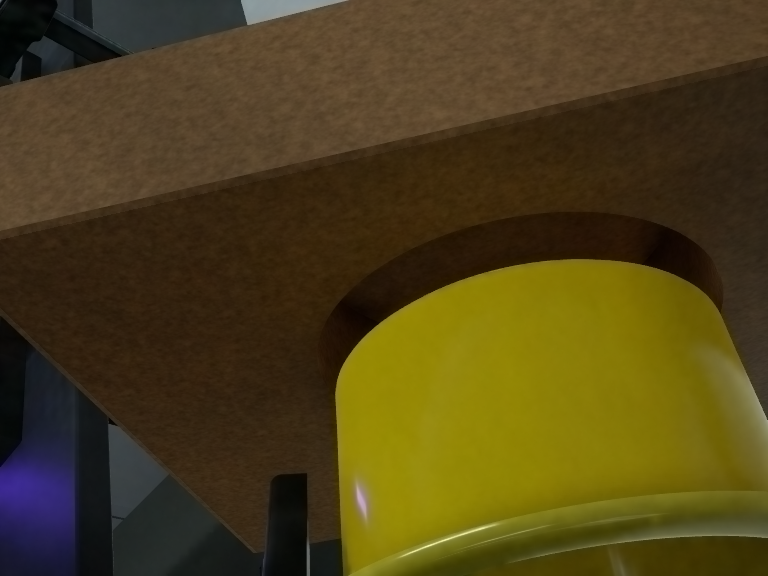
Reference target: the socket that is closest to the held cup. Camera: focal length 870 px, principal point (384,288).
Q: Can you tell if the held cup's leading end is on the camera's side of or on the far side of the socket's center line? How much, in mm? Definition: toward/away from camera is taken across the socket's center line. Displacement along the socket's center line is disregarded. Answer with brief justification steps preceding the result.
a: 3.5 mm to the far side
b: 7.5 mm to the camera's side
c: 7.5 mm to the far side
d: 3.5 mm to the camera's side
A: Leading end at (524,366), socket at (518,344)
Gap along the axis ≈ 7.0 mm
Pushed straight in, it lands at (517,334)
Its miss has a component of 9.6 px towards the camera
Scale that way ≈ 2.71 px/mm
Offset = 9.6 / 2.71 = 3.5 mm
Answer: d
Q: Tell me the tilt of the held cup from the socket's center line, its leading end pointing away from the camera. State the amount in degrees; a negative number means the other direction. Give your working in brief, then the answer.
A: Leading end at (524,366)
30 mm back along its center line: (560,524)
If it were straight, that would be at (559,523)
The difference has a component of 0.6 px away from the camera
At about 2.09 px/mm, that's 0.6 / 2.09 = 0.3 mm
Its rear end leans asin(0.3 / 30) = 1° that way, so its leading end points towards the camera
Answer: -1
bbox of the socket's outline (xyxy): [317, 212, 722, 436]
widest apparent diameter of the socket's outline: 411 px
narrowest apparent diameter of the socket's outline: 213 px
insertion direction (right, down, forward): [-0.10, -0.81, 0.58]
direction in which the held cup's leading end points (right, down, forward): [-0.10, -0.81, 0.58]
